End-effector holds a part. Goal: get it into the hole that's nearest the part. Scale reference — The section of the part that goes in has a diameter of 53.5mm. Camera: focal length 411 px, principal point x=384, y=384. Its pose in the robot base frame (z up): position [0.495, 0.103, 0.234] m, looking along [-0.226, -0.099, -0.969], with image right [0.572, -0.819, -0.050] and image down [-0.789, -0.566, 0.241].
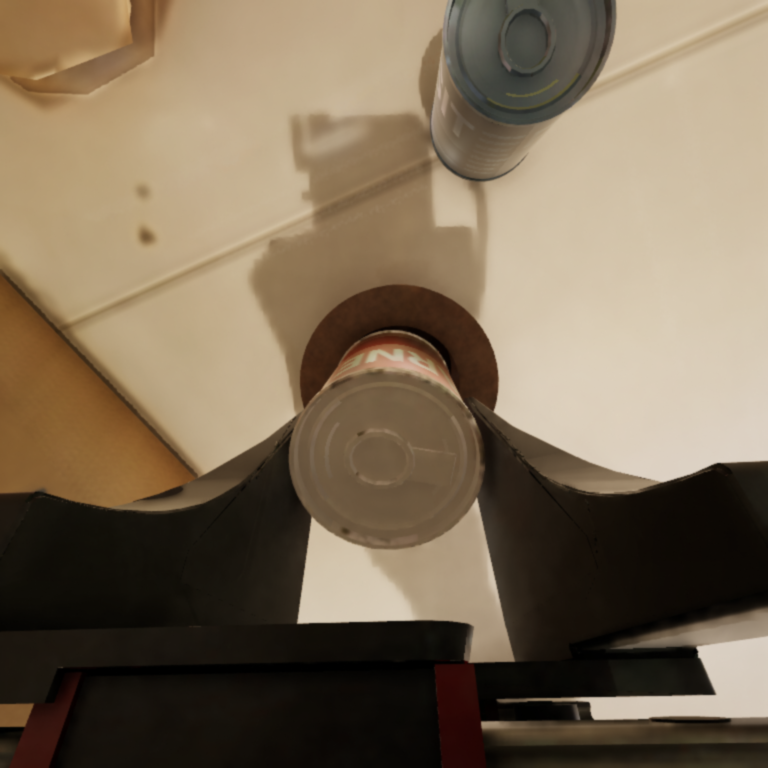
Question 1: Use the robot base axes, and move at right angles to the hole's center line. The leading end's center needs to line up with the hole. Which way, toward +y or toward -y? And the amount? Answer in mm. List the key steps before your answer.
Move to the right ≈ 2.6 mm, along [0.57, -0.82, 0.00]
Move toward the bottom of the picture ≈ 0.1 mm, along [-0.82, -0.57, 0.00]
y: 2.6 × -0.82 + 0.1 × -0.57 = -2.2 mm
So: 2.2 mm -y

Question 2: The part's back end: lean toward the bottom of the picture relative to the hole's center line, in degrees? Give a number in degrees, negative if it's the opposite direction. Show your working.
Leading end at x=392, y=388
50 mm back along its center line: x=389, y=425
If it were straight, that would be at x=387, y=424
The difference has a component of 0.8 px toward the bottom of the picture
At about 2.76 px/mm, that's 0.8 / 2.76 = 0.3 mm
Its back end leans asin(0.3 / 50) = 0° that way
So: 0

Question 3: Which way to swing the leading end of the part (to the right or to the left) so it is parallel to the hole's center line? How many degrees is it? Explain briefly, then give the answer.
Leading end at x=392, y=388
50 mm back along its center line: x=389, y=425
If it were straight, that would be at x=387, y=424
The difference has a component of 1.8 px to the right
At about 2.92 px/mm, that's 1.8 / 2.92 = 0.6 mm
Its back end leans asin(0.6 / 50) = 1° that way, so its leading end points to the left
So: 1° right

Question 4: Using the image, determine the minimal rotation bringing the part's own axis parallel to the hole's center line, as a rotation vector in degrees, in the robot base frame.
[-1, 0, 0]

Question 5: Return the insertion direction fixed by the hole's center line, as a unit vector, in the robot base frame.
[0.00, 0.00, -1.00]
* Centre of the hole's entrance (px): x=398, y=387
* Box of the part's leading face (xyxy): [334, 330, 450, 442]
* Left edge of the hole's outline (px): x=337, y=386
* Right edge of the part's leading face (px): x=450, y=388
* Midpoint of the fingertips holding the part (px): x=388, y=397
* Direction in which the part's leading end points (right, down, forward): [0.04, -0.25, 0.97]
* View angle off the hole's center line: 14°
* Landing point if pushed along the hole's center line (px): x=392, y=386
